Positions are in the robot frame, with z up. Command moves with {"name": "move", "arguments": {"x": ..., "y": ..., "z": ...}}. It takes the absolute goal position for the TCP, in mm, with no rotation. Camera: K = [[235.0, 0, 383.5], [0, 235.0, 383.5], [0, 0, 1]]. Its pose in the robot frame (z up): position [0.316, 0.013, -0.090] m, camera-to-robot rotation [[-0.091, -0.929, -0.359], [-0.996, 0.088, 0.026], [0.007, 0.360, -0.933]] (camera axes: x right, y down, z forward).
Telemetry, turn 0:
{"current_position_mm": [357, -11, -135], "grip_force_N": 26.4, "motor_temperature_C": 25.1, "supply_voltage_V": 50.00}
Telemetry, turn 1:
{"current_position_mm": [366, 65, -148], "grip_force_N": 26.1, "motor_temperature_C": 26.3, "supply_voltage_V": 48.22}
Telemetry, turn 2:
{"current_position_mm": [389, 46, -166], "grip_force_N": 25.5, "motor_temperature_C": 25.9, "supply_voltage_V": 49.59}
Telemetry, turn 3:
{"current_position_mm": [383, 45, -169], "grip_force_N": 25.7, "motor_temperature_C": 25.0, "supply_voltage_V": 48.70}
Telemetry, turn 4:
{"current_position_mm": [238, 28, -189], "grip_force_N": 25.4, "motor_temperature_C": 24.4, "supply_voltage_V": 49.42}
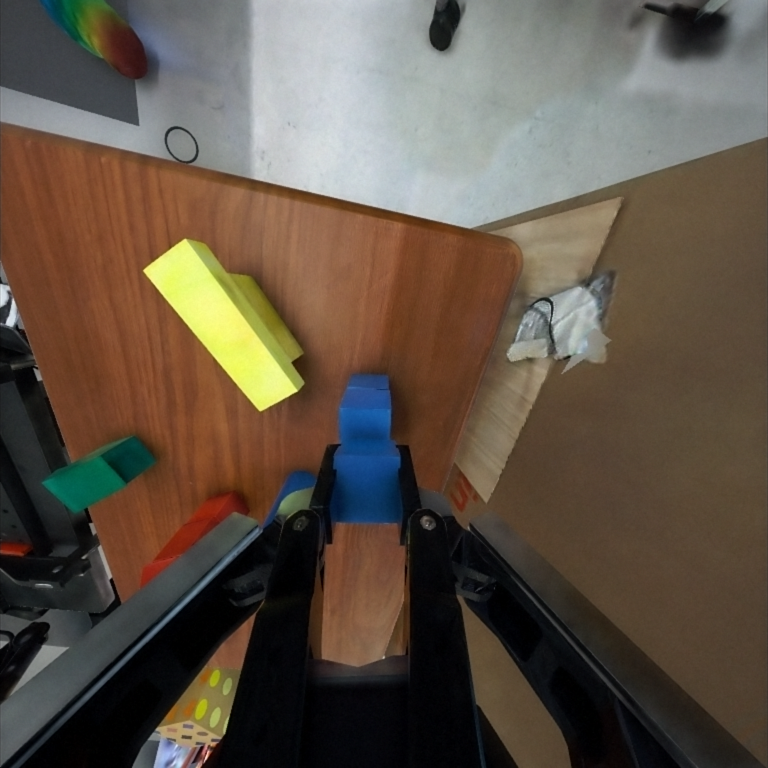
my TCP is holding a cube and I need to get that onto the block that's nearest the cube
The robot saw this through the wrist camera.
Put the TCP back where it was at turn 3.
{"name": "move", "arguments": {"x": 383, "y": 45, "z": -169}}
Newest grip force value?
25.4 N
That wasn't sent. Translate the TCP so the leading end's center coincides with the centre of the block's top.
{"name": "move", "arguments": {"x": 238, "y": 31, "z": -200}}
